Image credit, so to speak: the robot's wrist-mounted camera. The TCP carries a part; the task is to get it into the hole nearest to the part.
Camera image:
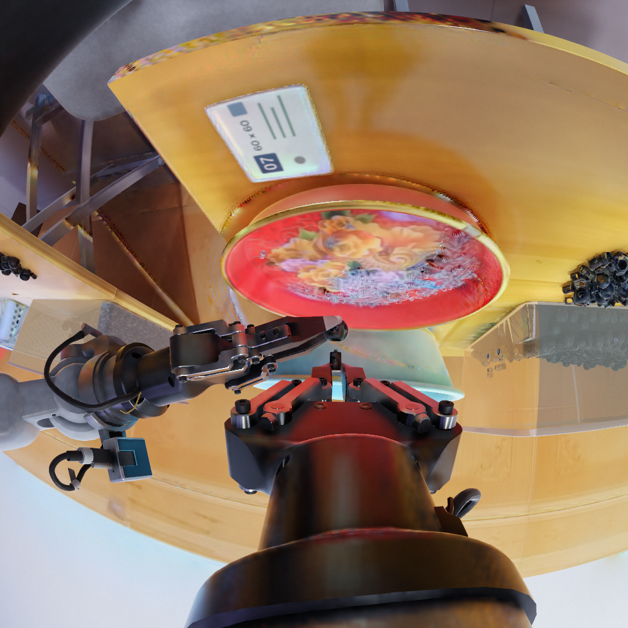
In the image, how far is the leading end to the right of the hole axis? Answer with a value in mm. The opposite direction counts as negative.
1.0

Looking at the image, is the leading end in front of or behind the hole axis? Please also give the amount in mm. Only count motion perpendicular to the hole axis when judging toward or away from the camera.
Can't tell exactly from this view: somewhere between 7.0 mm in front and 6.0 mm behind. A closer look or another angle would help.
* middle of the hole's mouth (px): (335, 339)
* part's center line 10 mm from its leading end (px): (335, 363)
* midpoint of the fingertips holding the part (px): (335, 364)
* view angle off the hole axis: 77 degrees
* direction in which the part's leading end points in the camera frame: [0.02, -0.95, 0.31]
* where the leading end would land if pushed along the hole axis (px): (336, 341)
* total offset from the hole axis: 4.3 mm
